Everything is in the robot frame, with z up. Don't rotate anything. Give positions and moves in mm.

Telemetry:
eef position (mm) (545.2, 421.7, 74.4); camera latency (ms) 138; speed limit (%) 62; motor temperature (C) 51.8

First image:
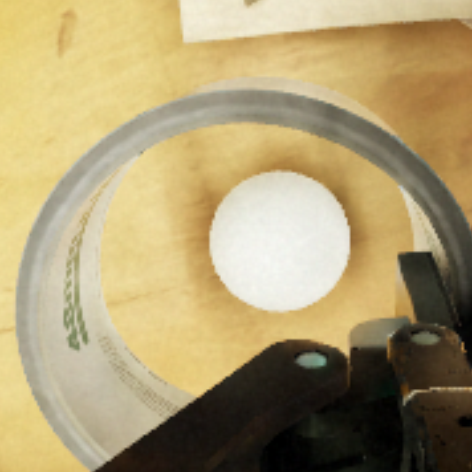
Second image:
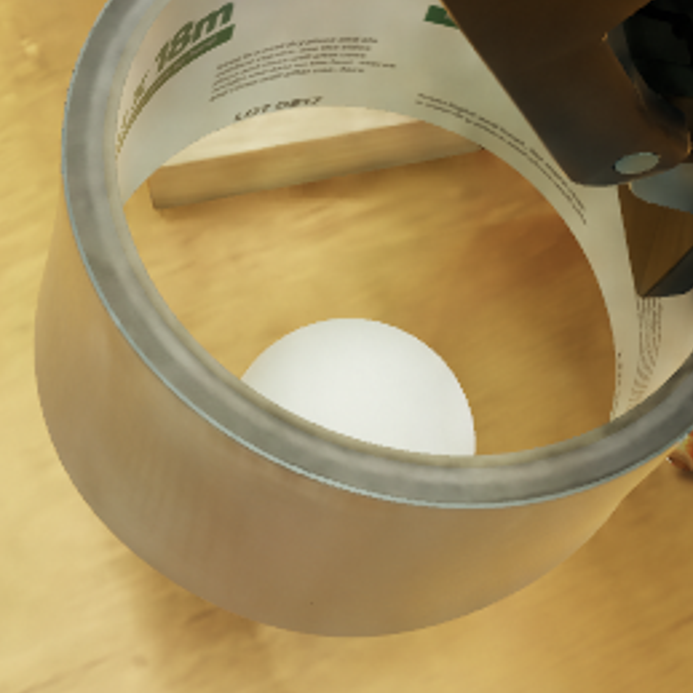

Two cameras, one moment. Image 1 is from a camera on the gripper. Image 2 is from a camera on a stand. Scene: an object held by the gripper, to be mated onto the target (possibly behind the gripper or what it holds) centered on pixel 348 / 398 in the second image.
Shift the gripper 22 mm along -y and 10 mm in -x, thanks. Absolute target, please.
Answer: (535.2, 399.7, 74.4)
